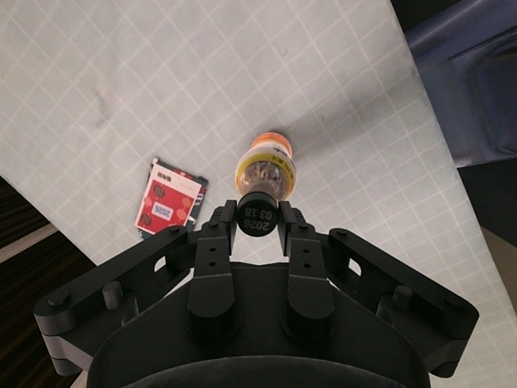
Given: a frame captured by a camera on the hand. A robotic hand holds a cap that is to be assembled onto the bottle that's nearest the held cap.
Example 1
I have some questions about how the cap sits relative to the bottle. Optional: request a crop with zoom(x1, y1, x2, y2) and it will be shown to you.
zoom(210, 140, 310, 240)
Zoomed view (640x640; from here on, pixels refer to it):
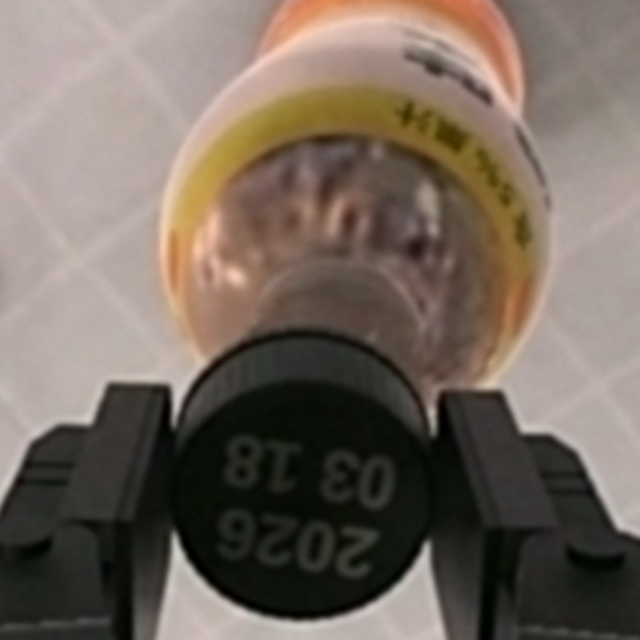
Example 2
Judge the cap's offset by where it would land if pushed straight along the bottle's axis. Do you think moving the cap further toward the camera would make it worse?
Yes
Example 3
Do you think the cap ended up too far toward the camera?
Yes
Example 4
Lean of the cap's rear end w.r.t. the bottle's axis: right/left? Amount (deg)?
right, 5°
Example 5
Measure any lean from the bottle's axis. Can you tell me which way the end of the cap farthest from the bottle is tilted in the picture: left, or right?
Right
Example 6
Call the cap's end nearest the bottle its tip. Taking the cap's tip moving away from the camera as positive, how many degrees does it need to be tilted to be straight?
-4°
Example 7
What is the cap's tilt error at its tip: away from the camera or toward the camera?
The tip is off by 4° away from the camera.
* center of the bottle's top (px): (325, 388)
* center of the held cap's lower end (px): (302, 446)
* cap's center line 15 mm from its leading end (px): (303, 501)
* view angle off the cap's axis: 23°
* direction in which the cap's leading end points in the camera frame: [-0.01, -0.33, 0.94]
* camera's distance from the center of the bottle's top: 18.9 cm
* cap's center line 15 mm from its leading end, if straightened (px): (289, 507)
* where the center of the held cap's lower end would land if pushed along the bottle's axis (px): (318, 373)
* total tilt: 6°
